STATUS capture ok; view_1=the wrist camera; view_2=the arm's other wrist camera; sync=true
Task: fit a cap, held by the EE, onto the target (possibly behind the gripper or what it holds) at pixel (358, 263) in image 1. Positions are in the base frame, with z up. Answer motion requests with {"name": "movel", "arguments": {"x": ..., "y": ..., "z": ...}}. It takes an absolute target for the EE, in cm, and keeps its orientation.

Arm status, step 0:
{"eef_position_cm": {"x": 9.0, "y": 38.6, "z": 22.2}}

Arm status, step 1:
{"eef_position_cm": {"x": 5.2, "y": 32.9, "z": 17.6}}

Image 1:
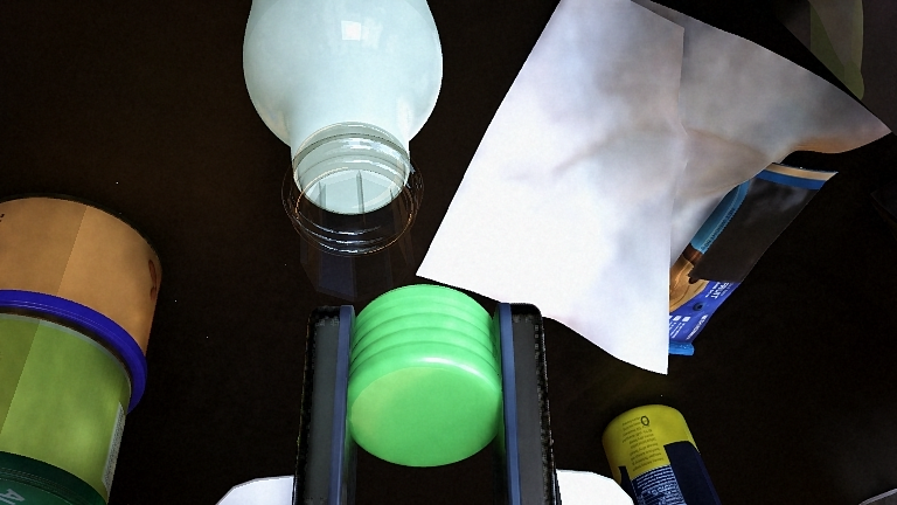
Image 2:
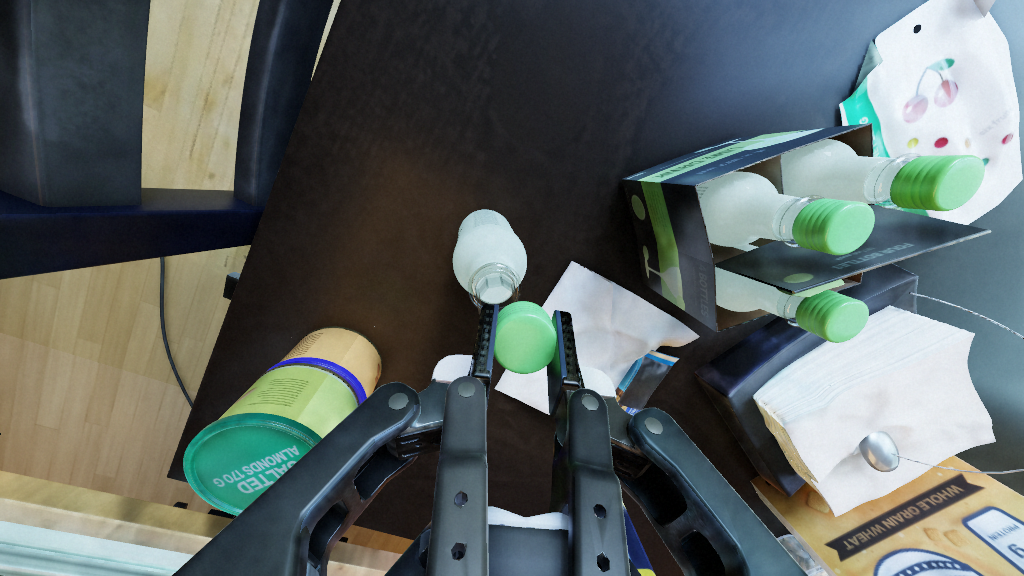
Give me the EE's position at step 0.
{"x": 9.0, "y": 38.6, "z": 22.2}

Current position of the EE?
{"x": 5.2, "y": 32.9, "z": 17.6}

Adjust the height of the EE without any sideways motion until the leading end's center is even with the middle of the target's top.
{"name": "movel", "arguments": {"x": 5.2, "y": 32.9, "z": 16.1}}
